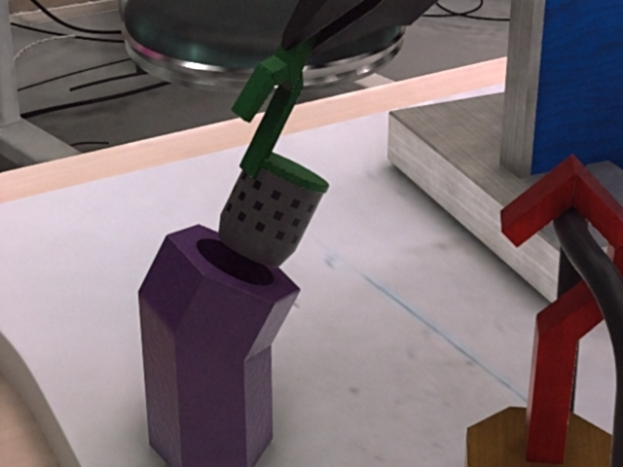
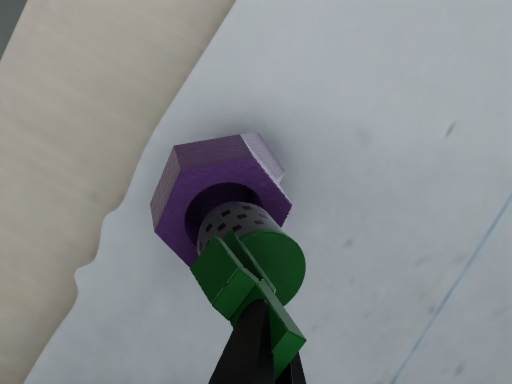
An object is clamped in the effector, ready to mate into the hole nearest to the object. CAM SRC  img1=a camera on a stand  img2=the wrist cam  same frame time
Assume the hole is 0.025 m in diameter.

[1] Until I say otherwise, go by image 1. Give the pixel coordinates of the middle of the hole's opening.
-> [235, 261]

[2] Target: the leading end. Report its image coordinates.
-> [249, 250]

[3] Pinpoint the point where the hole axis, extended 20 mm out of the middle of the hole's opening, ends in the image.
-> [265, 203]

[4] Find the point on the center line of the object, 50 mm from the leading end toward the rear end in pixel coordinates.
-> [325, 95]

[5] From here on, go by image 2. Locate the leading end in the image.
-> [231, 232]

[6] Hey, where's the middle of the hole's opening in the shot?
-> [225, 219]

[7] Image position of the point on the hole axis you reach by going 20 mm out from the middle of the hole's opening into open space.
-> [238, 253]

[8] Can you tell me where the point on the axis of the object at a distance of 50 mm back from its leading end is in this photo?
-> [295, 324]

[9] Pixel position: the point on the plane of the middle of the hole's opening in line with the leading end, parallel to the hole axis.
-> [228, 224]

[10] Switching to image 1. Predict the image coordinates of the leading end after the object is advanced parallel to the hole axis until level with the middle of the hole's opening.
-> [241, 264]

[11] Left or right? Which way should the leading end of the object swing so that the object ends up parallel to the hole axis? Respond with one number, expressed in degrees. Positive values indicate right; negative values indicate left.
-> -1.4

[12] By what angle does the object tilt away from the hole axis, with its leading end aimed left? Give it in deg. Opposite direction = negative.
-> -1.4

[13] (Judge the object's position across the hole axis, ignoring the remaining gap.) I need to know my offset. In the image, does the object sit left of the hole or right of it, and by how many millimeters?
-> Right of it, 2.0 mm

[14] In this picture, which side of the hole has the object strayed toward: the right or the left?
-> It has strayed toward the right.

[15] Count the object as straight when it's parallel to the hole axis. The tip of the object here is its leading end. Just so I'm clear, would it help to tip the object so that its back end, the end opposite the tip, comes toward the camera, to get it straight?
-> Yes

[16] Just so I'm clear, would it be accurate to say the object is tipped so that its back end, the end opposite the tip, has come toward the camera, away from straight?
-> No

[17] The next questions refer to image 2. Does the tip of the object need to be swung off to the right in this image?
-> Yes.

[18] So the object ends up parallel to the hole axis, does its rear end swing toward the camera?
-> no

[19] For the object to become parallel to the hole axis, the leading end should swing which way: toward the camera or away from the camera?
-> toward

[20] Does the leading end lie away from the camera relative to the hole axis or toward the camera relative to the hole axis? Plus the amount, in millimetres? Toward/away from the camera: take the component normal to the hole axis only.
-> away, 2.0 mm

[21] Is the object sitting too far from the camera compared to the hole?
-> Yes
